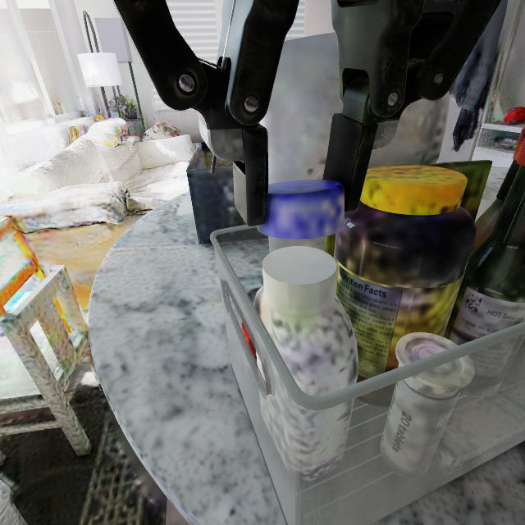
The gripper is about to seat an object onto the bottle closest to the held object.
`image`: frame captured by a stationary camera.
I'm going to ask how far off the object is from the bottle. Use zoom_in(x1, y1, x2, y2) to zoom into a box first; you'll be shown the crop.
zoom_in(210, 160, 350, 300)
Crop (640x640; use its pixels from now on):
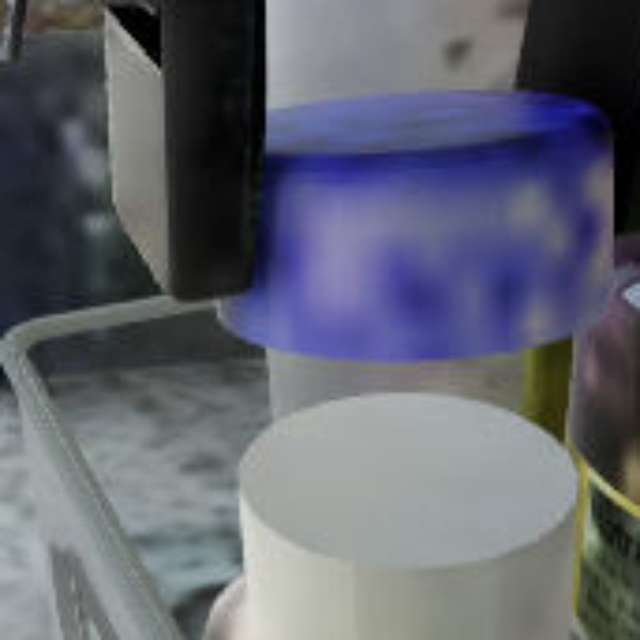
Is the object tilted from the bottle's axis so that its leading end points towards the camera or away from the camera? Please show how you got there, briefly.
If it were straight, the object would be seen about 67° from end-on
It's seen about 74° from end-on
Its tail end leans 74 - 67 = 7° away from the camera, so its leading end points towards the camera
Answer: Towards
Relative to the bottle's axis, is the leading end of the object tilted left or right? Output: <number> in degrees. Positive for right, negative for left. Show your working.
Leading end at (410,302)
10 mm back along its center line: (407,200)
If it were straight, that would be at (412,204)
The difference has a component of 6.0 px left
At about 10.68 px/mm, that's 6.0 / 10.68 = 0.6 mm
Its tail end leans asin(0.6 / 10) = 3° that way, so its leading end points right
Answer: 3
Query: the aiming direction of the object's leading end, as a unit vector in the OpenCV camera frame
[0.08, 0.92, 0.37]
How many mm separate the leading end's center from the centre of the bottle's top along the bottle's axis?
18.7 mm
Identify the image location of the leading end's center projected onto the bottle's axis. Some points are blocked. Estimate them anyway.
(410,303)
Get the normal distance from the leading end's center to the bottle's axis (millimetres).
0.1
